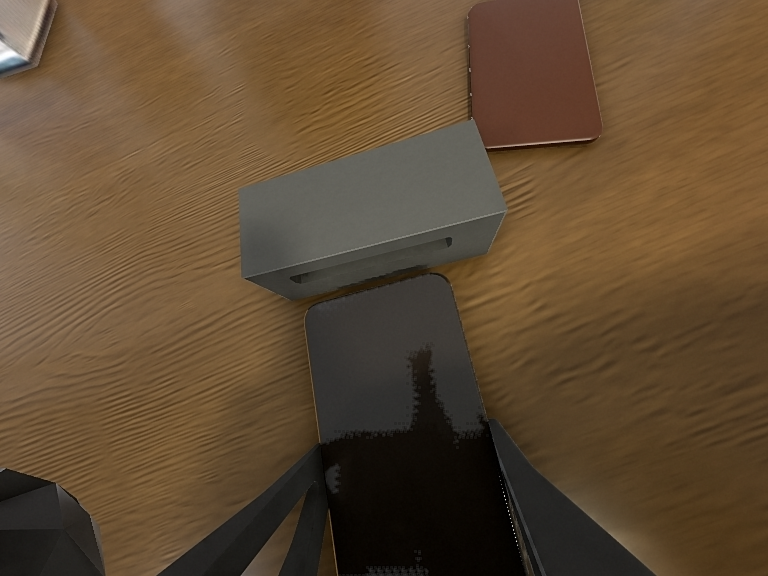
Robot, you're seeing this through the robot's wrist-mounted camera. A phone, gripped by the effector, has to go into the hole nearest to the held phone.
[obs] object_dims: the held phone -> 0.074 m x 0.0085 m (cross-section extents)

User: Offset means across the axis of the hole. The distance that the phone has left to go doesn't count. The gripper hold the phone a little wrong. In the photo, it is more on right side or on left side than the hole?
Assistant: Left side
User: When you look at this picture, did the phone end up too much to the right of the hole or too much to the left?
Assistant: left
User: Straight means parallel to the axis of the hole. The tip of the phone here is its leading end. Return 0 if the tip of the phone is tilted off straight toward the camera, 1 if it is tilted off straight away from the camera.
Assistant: 0
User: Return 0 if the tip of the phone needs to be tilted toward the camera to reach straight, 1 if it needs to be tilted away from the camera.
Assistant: 1
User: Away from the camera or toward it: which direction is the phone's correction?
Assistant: Toward the camera.
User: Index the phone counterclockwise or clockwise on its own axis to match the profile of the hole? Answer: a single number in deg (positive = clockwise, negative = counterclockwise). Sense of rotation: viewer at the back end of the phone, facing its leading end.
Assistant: 7
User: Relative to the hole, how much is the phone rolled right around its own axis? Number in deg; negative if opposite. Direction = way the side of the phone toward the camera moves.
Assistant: -7
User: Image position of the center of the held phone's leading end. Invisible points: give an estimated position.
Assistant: [371, 289]
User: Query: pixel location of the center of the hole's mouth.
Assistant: [369, 262]
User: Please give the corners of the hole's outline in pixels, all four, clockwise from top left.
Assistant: [287, 277], [452, 236], [451, 247], [298, 284]
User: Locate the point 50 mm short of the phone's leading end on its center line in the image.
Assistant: [392, 397]
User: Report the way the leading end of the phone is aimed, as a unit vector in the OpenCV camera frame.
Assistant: [-0.20, -0.95, 0.24]
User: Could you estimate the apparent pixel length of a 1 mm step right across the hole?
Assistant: 2.1
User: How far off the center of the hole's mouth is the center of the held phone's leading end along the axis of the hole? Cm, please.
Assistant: 1.05 cm
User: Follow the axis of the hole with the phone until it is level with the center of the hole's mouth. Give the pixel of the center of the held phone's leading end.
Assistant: [367, 269]
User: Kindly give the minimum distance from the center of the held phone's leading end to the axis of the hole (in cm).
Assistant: 0.84 cm
